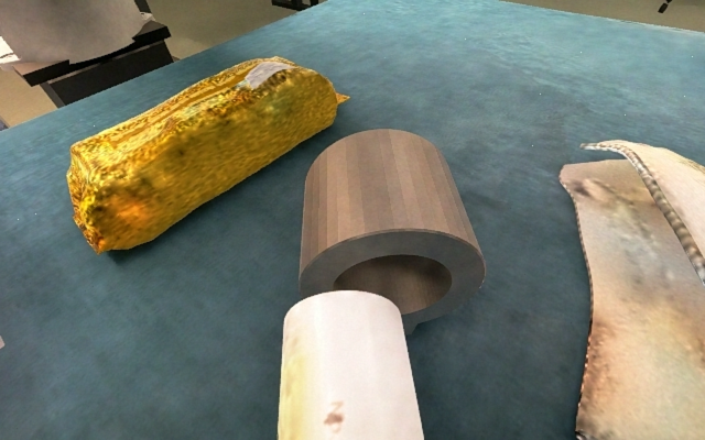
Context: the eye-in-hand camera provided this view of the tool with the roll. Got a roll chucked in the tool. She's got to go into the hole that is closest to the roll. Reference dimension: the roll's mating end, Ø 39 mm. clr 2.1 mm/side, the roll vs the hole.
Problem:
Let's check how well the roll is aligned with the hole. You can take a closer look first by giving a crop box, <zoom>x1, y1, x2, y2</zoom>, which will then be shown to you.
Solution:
<zoom>170, 60, 550, 440</zoom>
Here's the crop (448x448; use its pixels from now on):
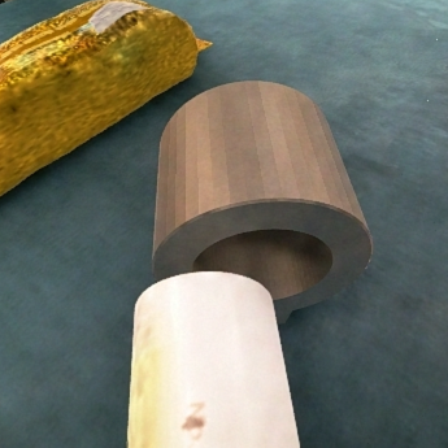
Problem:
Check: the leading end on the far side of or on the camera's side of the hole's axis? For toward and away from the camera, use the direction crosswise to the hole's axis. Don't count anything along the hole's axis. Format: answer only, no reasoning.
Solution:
camera's side
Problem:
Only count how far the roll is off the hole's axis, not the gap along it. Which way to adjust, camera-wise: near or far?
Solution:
Far.
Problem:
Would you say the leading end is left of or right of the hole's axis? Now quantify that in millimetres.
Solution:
17.9 mm left
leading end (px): [203, 302]
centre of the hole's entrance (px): [261, 270]
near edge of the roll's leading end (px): [196, 268]
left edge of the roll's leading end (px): [137, 308]
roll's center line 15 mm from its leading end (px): [206, 356]
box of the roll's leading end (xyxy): [136, 268, 270, 328]
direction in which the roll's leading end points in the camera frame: [-0.06, -0.75, 0.66]
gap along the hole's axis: 10.4 mm
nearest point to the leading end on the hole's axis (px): [266, 301]
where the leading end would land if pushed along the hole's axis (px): [202, 270]
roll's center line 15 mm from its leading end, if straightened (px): [205, 356]
